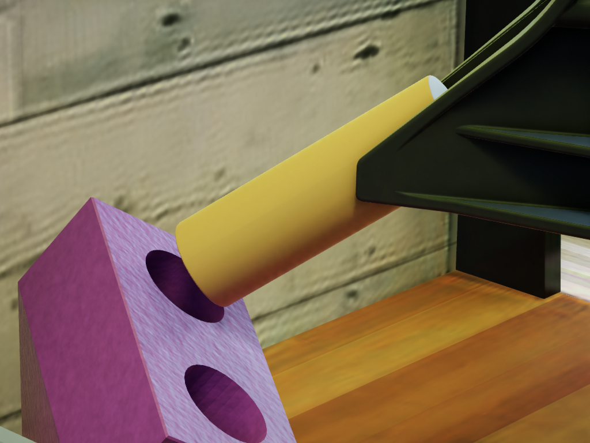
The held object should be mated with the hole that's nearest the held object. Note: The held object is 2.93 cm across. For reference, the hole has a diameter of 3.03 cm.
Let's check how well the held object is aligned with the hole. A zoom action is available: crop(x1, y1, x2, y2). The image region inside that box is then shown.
crop(60, 70, 350, 360)
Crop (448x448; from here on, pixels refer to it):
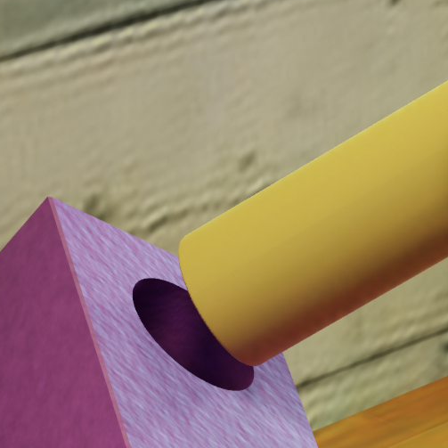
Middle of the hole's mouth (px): (193, 333)
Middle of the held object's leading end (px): (220, 301)
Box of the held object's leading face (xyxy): [176, 236, 263, 367]
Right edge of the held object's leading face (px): (259, 364)
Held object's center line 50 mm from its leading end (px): (432, 178)
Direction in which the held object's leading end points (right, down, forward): [-0.83, 0.48, 0.29]
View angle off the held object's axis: 70°
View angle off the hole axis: 65°
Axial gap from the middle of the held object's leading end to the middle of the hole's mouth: 9.7 mm
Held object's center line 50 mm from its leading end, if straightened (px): (380, 123)
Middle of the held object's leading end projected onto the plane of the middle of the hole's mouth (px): (190, 335)

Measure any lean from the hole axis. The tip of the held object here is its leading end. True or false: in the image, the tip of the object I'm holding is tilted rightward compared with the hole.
False

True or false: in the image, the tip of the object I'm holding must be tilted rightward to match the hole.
True

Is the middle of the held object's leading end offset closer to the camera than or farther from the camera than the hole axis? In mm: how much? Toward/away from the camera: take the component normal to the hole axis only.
Closer, 1.5 mm
